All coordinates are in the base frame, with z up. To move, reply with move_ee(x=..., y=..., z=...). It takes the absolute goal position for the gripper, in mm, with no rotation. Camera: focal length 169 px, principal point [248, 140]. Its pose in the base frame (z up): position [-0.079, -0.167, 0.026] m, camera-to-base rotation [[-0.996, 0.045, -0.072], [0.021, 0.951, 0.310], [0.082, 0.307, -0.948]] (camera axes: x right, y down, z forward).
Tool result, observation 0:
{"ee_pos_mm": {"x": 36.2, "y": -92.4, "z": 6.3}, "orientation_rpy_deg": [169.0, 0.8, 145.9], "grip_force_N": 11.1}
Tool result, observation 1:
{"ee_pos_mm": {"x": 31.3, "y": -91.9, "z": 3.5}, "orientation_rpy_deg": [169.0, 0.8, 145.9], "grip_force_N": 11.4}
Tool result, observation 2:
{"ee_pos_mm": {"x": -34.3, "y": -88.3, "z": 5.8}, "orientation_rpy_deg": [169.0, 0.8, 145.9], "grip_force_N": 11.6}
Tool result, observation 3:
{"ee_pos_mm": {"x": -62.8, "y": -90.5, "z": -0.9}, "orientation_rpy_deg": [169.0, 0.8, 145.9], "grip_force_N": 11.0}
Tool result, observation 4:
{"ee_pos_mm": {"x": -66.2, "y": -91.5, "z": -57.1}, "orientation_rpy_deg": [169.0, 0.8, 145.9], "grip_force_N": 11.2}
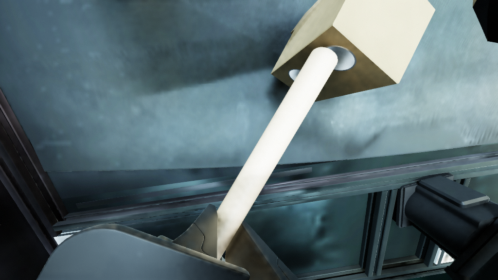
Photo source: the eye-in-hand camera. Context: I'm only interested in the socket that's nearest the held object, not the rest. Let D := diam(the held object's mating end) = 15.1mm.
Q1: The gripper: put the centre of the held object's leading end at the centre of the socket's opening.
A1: move_ee(x=-72.6, y=-89.3, z=-57.2)
